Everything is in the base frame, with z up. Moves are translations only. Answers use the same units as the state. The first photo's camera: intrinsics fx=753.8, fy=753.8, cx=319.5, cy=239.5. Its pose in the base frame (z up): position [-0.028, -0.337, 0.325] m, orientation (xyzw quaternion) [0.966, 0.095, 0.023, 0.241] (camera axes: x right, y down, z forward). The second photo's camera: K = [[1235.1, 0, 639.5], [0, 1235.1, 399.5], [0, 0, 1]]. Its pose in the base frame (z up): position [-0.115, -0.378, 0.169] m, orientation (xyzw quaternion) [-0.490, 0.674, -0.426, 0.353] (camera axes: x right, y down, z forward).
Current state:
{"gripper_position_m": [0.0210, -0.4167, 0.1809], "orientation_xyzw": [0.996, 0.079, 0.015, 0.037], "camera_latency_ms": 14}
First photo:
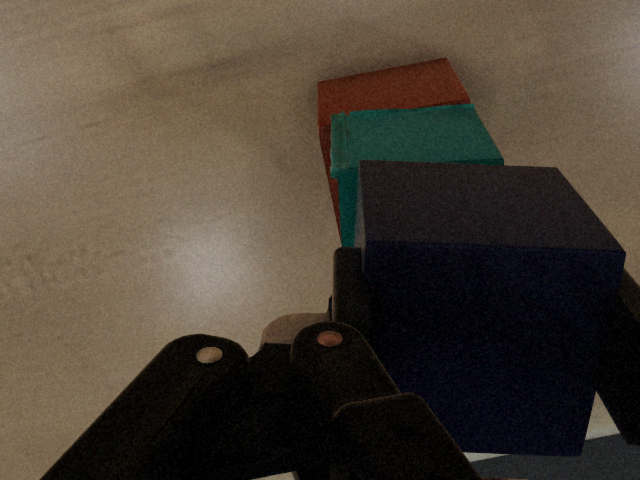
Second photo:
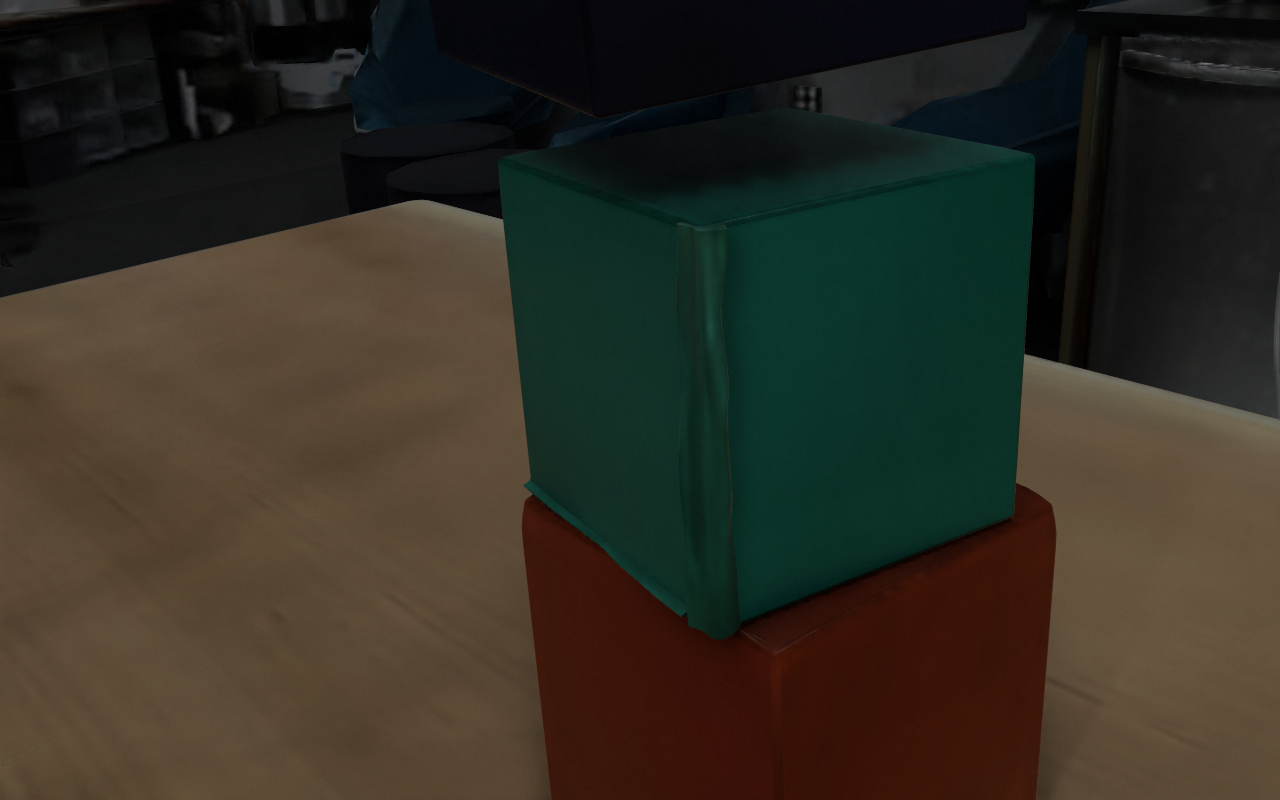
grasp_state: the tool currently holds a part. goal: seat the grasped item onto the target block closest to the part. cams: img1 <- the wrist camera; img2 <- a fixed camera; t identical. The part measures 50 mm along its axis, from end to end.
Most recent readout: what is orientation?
[0.996, 0.079, 0.015, 0.037]
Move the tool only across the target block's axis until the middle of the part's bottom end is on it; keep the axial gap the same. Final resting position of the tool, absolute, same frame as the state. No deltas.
[0.0151, -0.4200, 0.1809]
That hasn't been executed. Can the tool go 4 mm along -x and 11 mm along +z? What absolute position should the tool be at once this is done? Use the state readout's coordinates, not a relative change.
[0.0170, -0.4167, 0.1919]
